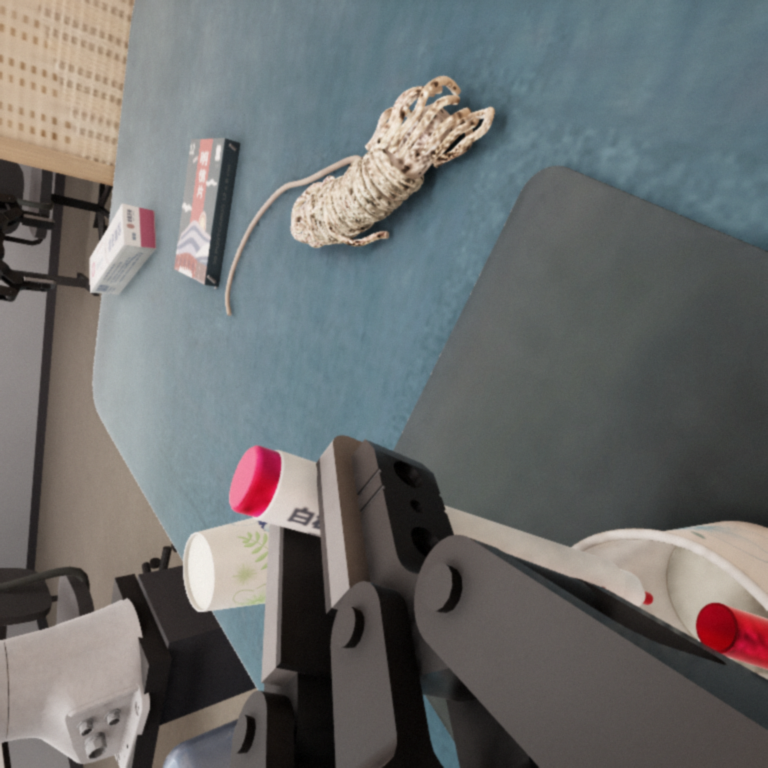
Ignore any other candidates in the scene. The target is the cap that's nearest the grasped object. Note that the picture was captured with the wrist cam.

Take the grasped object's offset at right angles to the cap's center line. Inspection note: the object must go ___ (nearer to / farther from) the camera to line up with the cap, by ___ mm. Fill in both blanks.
Farther from, 2 mm
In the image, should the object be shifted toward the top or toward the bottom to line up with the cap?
Toward the bottom
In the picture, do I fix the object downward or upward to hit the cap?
Fix it downward in the picture.
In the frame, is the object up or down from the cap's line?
It's up from the line in the frame.
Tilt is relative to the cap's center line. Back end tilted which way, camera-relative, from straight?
Toward the camera.
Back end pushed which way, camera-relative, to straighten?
Away from the camera.
